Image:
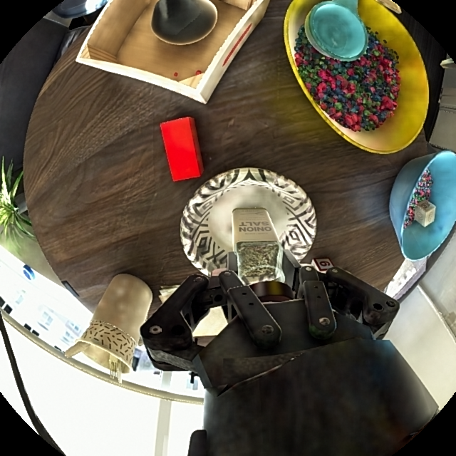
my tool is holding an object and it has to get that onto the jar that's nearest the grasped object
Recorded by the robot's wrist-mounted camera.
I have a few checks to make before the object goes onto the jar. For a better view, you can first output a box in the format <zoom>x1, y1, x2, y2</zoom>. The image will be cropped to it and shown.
<zoom>210, 260, 310, 360</zoom>
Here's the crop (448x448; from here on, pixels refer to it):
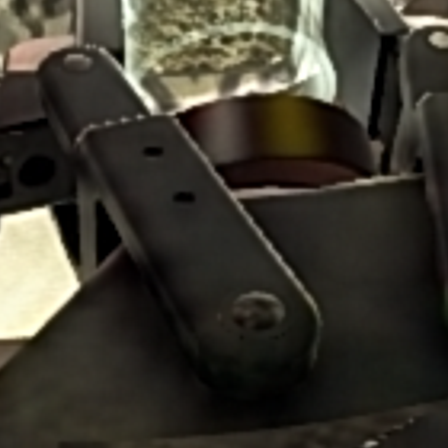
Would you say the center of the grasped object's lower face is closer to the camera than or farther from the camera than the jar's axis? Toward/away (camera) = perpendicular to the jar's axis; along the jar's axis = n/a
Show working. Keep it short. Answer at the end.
Leading end at (243, 176), jar at (229, 104)
Gap along the axis ≈ 14.3 mm
Pushed straight on, it lands at (232, 115)
Its miss has a component of 11.6 px farther from the camera
Scale that way ≈ 3.75 px/mm
Offset = 11.6 / 3.75 = 3.1 mm
Final answer: farther
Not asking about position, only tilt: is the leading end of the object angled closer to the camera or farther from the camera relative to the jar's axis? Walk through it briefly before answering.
If it were straight, the object would be seen about 52° from end-on
It's seen about 56° from end-on
Its rear end leans 56 - 52 = 4° farther from the camera, so its leading end points closer to the camera
Final answer: closer
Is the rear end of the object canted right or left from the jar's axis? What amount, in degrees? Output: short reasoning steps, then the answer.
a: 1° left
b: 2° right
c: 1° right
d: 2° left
Leading end at (243, 176)
10 mm back along its center line: (250, 225)
If it were straight, that would be at (252, 223)
The difference has a component of 1.8 px left
At about 6.27 px/mm, that's 1.8 / 6.27 = 0.3 mm
Its rear end leans asin(0.3 / 10) = 2° that way, so its leading end points right
Final answer: d
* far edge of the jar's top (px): (242, 170)
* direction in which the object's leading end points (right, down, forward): [0.01, -0.56, 0.83]
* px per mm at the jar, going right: 5.7
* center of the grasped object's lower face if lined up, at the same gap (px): (241, 165)
